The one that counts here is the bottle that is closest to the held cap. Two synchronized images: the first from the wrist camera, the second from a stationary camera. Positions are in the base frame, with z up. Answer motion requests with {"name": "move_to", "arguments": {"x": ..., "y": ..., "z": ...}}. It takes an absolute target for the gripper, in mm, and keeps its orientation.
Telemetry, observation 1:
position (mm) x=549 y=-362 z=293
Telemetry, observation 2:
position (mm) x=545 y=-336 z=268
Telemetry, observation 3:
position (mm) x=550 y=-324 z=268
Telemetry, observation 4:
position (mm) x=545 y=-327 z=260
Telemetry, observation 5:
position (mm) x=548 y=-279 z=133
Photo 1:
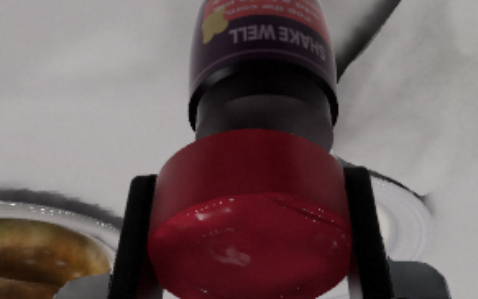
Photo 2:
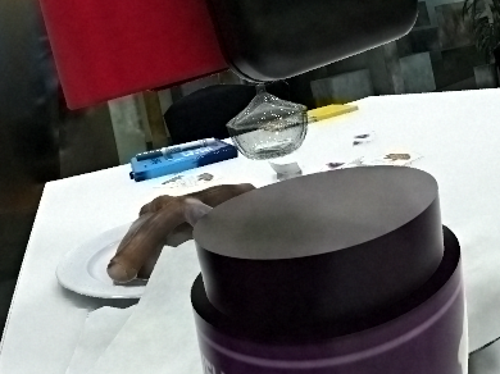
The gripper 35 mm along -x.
{"name": "move_to", "arguments": {"x": 513, "y": -279, "z": 133}}

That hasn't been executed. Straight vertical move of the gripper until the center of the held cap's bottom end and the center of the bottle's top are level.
{"name": "move_to", "arguments": {"x": 548, "y": -279, "z": 107}}
